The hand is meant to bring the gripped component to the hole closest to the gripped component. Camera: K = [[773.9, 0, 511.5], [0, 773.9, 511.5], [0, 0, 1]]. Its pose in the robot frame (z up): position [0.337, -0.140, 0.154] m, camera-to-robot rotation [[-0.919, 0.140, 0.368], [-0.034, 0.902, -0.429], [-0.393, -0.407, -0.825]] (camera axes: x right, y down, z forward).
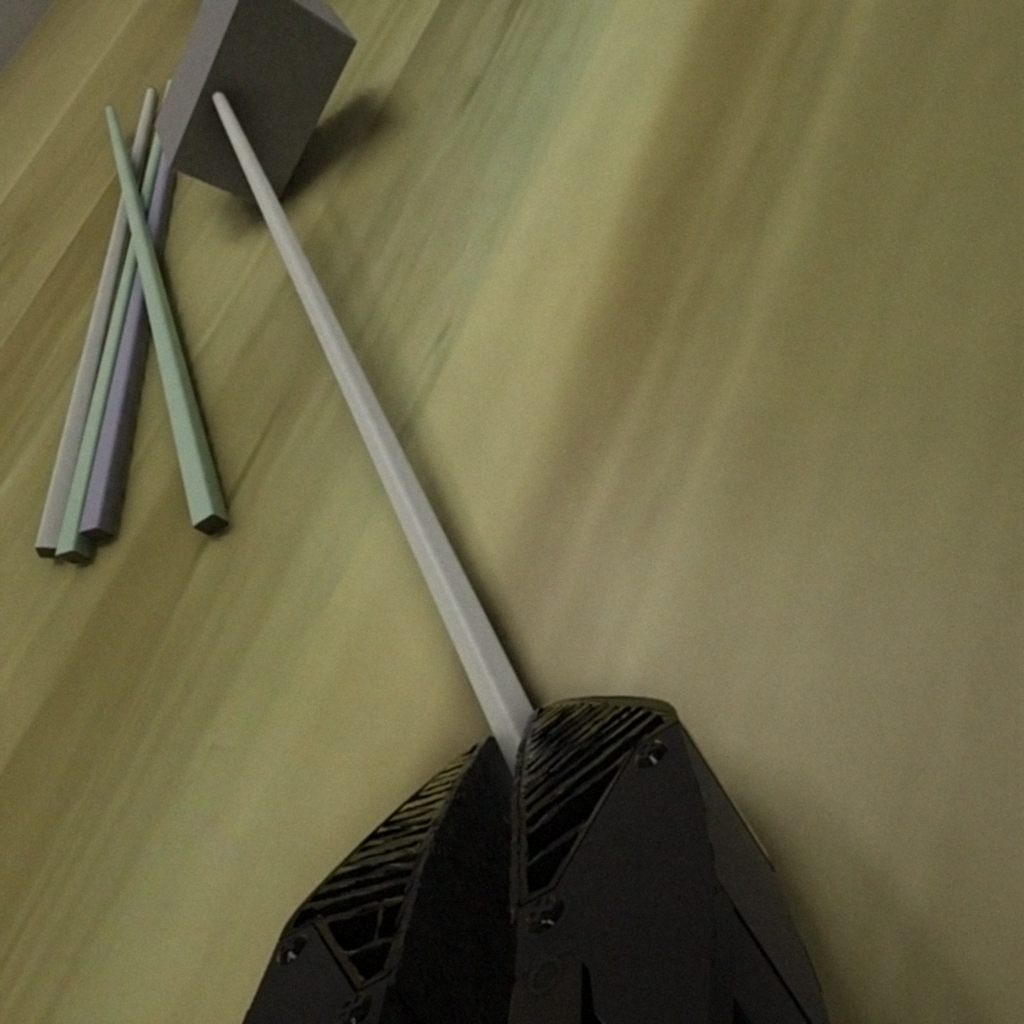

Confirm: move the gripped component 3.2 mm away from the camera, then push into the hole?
No. Tilt the gripped component's rear end 9° toward the camera, pivoting on its leading end. Then make that move, and slide it straight in.

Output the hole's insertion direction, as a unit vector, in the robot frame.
[0.48, -0.88, 0.00]

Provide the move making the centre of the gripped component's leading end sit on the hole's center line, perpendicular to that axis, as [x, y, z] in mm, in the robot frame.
[1.0, 0.5, -3.0]

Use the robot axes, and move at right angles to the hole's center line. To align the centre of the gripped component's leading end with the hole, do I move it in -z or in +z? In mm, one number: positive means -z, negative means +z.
3.0

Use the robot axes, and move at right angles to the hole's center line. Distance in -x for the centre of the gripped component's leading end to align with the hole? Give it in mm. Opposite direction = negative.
-1.0
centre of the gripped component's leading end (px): [218, 96]
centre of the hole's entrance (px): [221, 104]
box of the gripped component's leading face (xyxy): [211, 90, 224, 102]
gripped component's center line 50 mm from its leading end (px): [265, 195]
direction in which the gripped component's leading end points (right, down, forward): [-0.43, -0.80, 0.42]
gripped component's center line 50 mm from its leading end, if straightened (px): [253, 172]
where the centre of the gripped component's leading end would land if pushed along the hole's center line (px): [217, 94]
